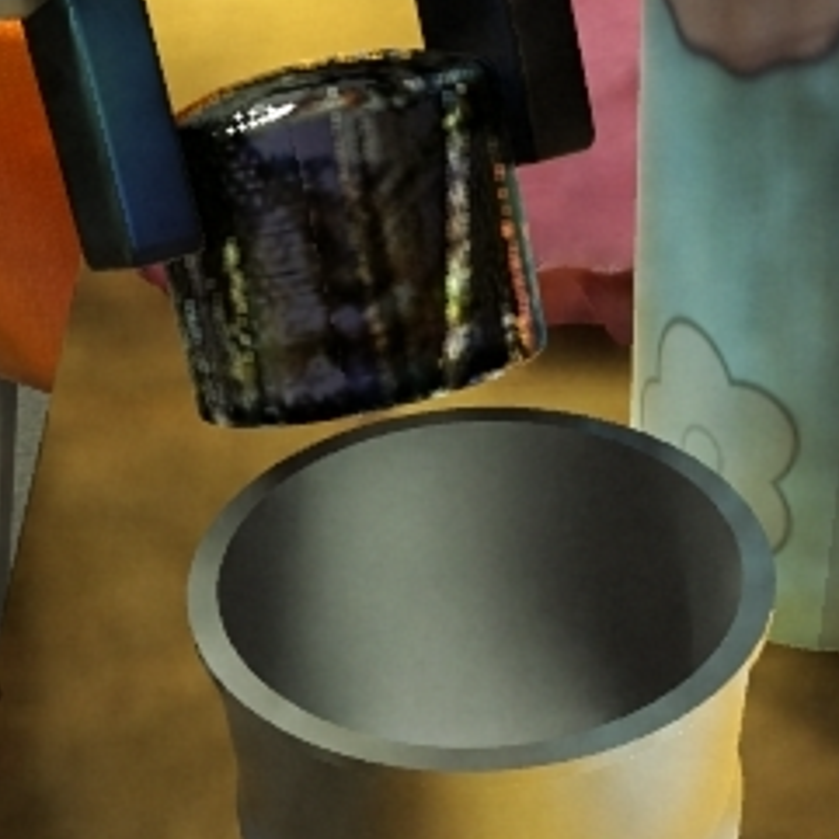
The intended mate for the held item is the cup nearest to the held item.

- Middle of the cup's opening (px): [475, 569]
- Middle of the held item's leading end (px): [372, 379]
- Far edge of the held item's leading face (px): [382, 346]
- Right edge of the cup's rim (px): [739, 550]
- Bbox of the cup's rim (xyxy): [221, 426, 741, 749]
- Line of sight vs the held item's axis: 79 deg
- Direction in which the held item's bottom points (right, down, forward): [0.23, 0.93, 0.29]
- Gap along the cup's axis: 0.0094 m
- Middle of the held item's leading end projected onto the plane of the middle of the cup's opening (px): [378, 452]
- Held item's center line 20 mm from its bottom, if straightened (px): [357, 206]

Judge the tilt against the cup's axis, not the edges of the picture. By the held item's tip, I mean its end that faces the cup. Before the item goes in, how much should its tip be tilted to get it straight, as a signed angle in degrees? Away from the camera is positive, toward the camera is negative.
+21°

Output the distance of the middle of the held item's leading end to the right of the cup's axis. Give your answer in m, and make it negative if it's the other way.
-0.0092

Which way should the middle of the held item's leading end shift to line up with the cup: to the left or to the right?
Right

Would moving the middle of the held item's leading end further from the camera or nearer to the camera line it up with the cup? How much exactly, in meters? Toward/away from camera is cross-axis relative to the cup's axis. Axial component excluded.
0.0218 m nearer

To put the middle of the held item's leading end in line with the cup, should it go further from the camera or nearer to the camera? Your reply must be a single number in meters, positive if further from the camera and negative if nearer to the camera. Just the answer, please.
-0.0218

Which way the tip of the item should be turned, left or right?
It should be turned to the left.
